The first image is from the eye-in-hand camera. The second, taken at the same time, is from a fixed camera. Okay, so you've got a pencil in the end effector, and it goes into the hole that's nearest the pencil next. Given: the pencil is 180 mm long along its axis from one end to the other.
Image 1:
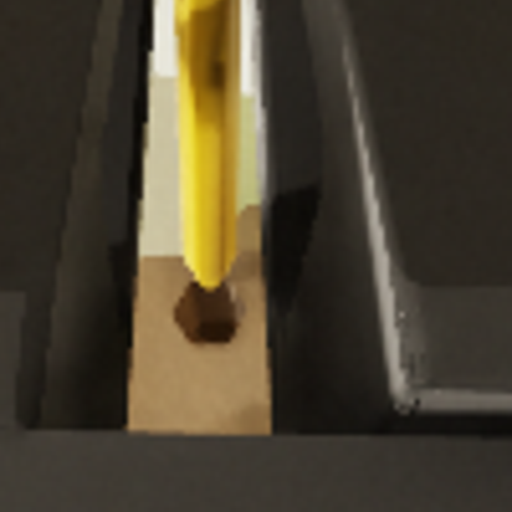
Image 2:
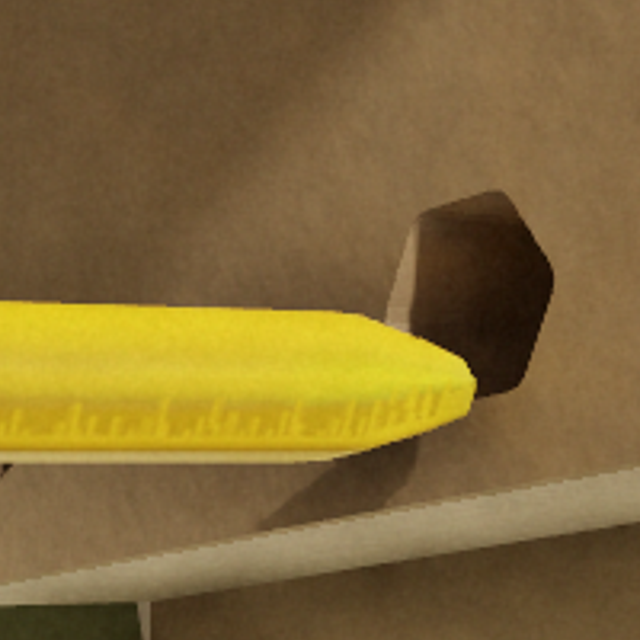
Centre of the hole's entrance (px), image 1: (209, 311)
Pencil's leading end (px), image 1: (210, 280)
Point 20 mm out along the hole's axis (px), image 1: (193, 244)
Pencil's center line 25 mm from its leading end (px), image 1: (209, 192)
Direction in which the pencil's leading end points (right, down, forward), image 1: [0.04, 0.66, 0.75]
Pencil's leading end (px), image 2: (458, 389)
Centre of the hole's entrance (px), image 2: (467, 299)
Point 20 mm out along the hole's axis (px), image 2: (177, 282)
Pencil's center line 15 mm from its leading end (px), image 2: (222, 386)
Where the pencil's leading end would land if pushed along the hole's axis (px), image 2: (470, 390)
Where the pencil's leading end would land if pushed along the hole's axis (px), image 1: (210, 283)
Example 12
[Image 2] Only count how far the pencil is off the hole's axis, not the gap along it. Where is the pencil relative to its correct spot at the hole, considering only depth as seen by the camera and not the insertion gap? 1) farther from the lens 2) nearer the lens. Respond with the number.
2
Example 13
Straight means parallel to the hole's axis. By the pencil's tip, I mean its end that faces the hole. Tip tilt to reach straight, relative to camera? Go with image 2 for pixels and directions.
6° away from the camera.
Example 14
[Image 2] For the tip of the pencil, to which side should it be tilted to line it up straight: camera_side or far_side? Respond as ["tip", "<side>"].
["tip", "far_side"]
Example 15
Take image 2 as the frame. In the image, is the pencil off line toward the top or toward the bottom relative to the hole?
Toward the bottom
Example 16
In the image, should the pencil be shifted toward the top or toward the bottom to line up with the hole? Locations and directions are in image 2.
Toward the top
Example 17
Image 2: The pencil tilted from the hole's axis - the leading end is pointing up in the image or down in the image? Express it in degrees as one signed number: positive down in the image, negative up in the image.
-1
